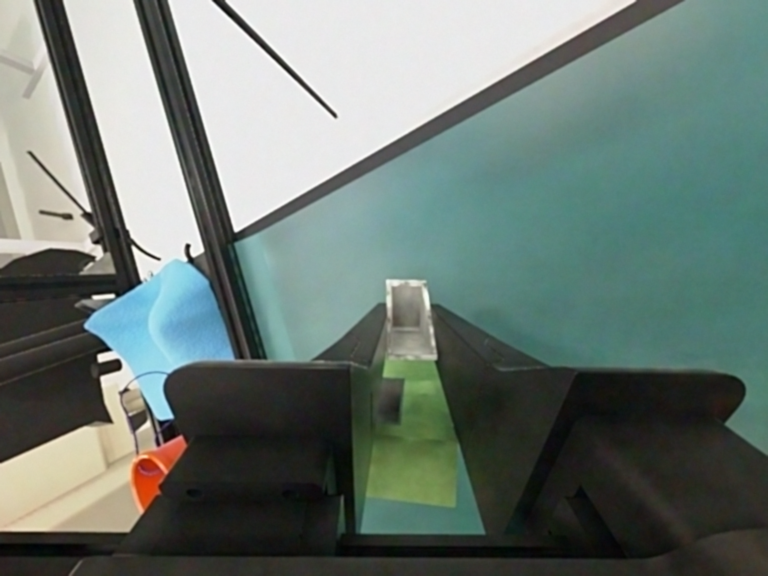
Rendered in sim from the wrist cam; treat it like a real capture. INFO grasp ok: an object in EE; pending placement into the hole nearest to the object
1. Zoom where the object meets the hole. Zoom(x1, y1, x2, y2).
zoom(260, 250, 510, 500)
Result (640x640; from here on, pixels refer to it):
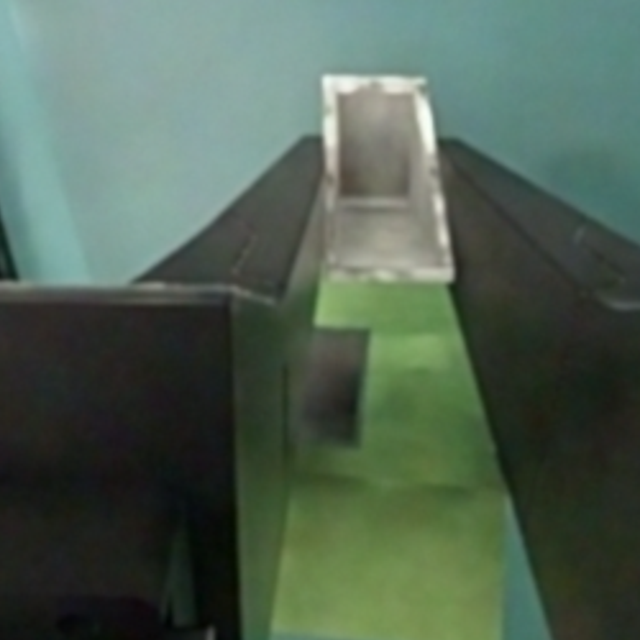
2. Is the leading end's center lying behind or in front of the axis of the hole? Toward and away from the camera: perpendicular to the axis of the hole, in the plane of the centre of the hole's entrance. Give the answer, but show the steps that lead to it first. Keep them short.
Leading end at (378, 246), hole at (302, 374)
Gap along the axis ≈ 20.3 mm
Pushed straight in, it lands at (375, 359)
Its miss has a component of 16.5 px away from the viewer
Scale that way ≈ 3.11 px/mm
Offset = 16.5 / 3.11 = 5.3 mm
Answer: behind
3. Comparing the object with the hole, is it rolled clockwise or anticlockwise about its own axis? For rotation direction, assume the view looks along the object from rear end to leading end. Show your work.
Across its leading end, its midline runs from (323, 245) to (432, 246)
Matched to the hole, that would run from (323, 243) to (433, 249)
So it's rolled about 8° anticlockwise
Answer: anticlockwise
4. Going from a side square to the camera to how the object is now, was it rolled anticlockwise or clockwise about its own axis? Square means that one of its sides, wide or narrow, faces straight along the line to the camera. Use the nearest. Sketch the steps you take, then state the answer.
Across its leading end, its midline runs from (323, 245) to (432, 246)
Square to the camera, that would run from (323, 243) to (433, 248)
So it's rolled about 7° anticlockwise
Answer: anticlockwise
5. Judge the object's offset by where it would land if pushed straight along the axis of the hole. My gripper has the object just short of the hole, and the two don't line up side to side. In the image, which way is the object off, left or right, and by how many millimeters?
Right, 12.4 mm
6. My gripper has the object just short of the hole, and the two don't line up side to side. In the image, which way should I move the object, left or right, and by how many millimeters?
Left, 12.4 mm
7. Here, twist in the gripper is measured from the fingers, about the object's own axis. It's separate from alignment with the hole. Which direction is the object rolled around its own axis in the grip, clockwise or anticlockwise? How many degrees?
0 deg
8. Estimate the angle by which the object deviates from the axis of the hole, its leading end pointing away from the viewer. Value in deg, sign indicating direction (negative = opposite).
1
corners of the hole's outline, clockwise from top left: (265, 326), (365, 332), (354, 441), (219, 429)
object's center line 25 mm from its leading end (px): (381, 100)
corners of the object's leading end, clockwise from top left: (321, 216), (416, 217), (453, 285), (326, 284)
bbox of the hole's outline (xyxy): [219, 326, 365, 441]
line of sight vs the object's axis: 70 deg
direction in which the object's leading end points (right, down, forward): [-0.01, 0.99, 0.13]
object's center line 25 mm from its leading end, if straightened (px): (380, 99)
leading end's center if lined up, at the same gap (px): (303, 255)
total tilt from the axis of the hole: 1 deg
